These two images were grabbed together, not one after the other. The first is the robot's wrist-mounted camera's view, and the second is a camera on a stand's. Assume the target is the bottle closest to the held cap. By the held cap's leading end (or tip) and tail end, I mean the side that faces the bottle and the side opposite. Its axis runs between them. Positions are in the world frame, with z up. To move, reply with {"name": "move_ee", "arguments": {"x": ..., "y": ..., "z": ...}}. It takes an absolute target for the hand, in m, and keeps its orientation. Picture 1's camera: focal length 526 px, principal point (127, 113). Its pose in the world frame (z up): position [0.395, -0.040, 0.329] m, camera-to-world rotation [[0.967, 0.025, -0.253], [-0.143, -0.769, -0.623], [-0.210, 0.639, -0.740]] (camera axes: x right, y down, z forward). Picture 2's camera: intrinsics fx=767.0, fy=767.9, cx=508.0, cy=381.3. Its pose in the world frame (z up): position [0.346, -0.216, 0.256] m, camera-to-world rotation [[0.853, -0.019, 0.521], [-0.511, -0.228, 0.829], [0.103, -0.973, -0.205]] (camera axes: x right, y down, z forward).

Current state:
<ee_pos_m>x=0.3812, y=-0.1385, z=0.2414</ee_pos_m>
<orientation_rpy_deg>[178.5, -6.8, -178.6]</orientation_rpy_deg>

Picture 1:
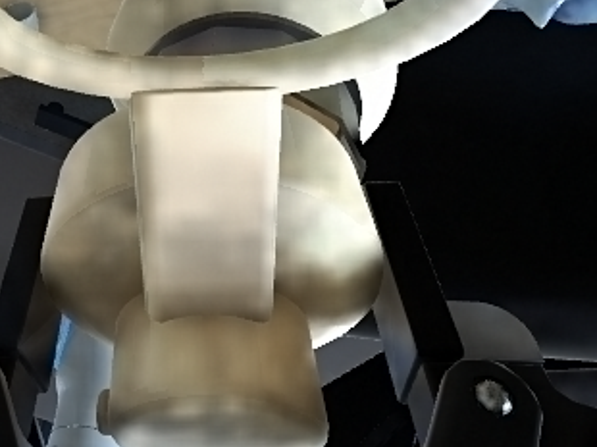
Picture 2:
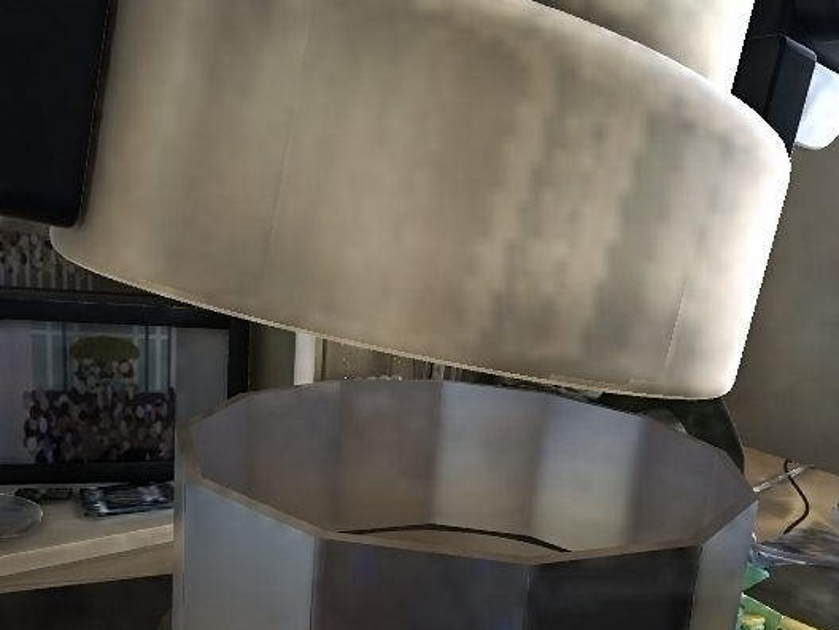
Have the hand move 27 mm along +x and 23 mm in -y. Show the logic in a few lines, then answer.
Now at x=0.3812, y=-0.1385, z=0.2414
Move by x=0.0270, y=-0.0230, z=0.0000
x: 0.3812 + 0.0270 = 0.4082
y: -0.1385 - 0.0230 = -0.1615
z: 0.2414 + 0.0000 = 0.2414
Answer: {"name": "move_ee", "arguments": {"x": 0.4082, "y": -0.1615, "z": 0.2414}}
